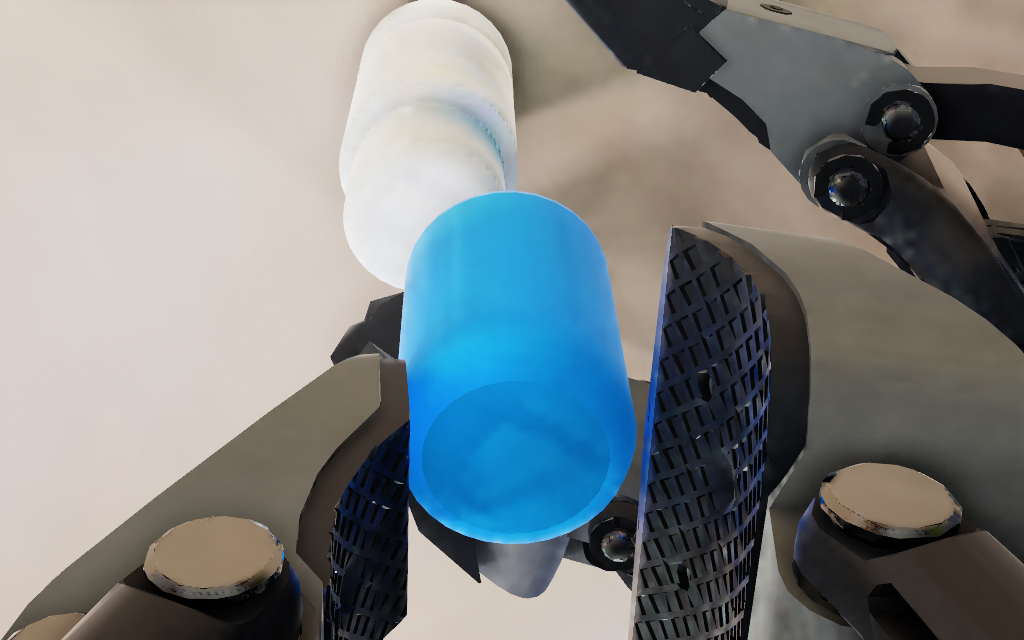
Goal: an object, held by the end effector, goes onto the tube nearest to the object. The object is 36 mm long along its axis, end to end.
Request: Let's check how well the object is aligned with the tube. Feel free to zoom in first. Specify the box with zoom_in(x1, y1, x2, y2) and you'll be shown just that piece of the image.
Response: zoom_in(250, 60, 760, 570)
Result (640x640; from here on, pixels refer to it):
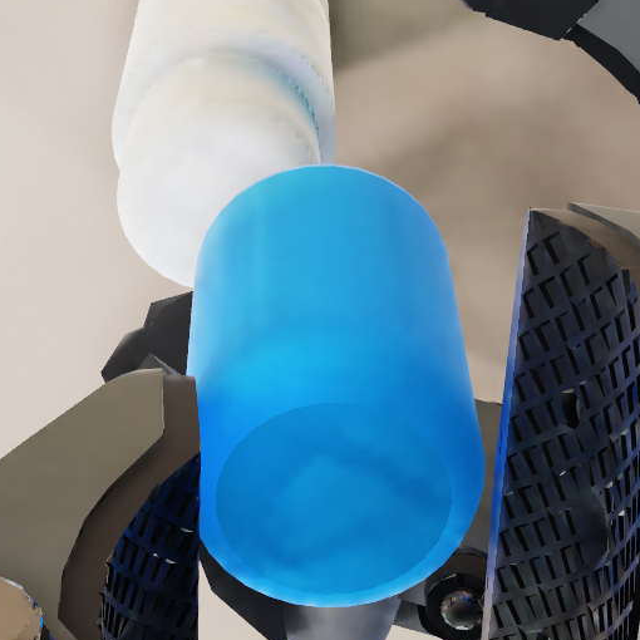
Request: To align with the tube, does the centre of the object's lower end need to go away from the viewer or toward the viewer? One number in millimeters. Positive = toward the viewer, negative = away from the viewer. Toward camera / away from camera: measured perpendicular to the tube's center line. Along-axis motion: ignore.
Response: -1
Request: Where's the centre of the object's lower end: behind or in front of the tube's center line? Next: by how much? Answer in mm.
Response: in front, 1 mm
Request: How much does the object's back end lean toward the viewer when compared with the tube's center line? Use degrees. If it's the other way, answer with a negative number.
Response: 1
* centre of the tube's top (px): (219, 206)
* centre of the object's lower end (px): (322, 279)
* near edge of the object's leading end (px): (326, 162)
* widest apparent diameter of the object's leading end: 255 px
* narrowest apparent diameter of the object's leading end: 223 px
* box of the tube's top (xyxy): [116, 111, 322, 296]
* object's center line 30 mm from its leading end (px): (331, 457)
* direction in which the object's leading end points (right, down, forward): [-0.03, -0.50, 0.87]
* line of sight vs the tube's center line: 27 deg
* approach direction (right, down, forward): [-0.03, -0.51, 0.86]
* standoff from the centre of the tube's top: 17 mm
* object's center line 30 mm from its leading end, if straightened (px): (331, 462)
